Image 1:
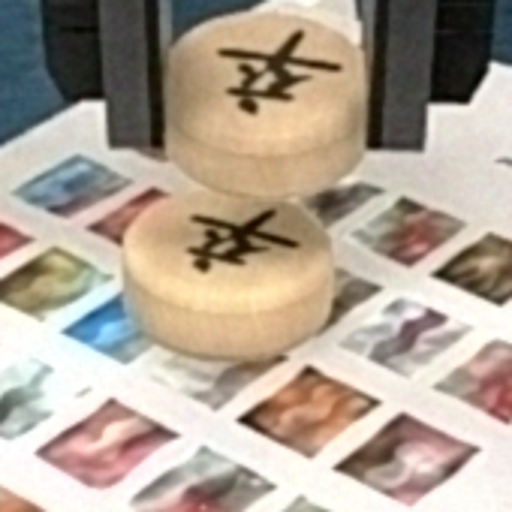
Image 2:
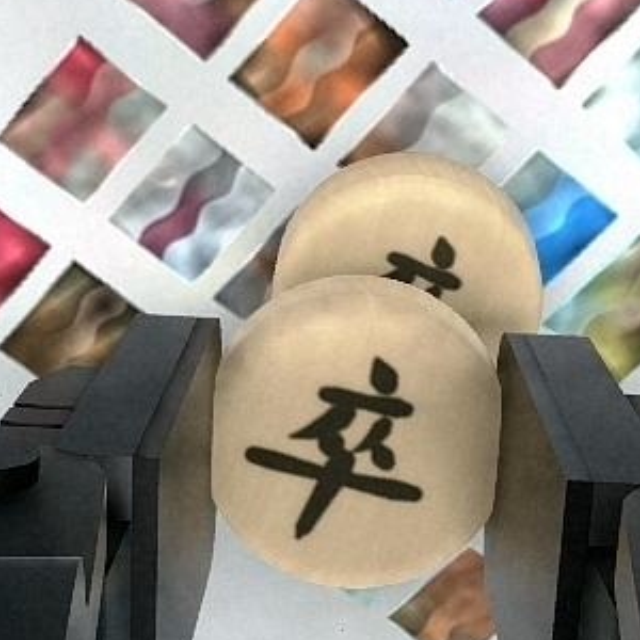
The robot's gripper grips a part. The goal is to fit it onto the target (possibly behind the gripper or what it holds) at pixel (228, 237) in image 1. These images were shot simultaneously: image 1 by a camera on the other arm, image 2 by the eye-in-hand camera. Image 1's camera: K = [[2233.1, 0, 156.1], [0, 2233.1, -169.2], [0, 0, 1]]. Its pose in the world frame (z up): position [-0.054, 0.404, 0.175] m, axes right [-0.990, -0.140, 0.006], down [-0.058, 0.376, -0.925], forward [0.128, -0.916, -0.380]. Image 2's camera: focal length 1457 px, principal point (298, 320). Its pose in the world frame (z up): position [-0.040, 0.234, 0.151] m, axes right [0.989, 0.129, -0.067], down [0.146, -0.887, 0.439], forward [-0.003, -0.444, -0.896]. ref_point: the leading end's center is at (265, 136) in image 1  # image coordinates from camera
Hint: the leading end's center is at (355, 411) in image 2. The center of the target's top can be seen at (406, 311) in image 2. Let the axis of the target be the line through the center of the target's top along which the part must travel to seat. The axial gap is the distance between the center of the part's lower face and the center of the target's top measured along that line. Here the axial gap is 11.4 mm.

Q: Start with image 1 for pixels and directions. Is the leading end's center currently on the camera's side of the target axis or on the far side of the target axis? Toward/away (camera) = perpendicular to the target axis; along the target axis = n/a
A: Far side
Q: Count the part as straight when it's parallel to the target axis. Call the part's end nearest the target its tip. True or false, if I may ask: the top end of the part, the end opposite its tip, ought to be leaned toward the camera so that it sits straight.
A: False
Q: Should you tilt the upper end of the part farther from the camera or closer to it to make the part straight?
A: farther
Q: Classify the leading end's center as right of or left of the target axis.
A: Right
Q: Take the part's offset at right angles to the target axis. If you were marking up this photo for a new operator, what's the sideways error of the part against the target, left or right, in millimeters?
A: Right, 4.1 mm
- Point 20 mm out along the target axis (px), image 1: (231, 90)
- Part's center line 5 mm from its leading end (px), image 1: (265, 103)
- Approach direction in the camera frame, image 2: [0.07, -0.44, 0.90]
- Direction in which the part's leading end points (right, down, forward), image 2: [0.04, -0.28, 0.96]
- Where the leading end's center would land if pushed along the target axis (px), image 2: (359, 351)
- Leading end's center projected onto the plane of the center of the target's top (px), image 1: (263, 218)
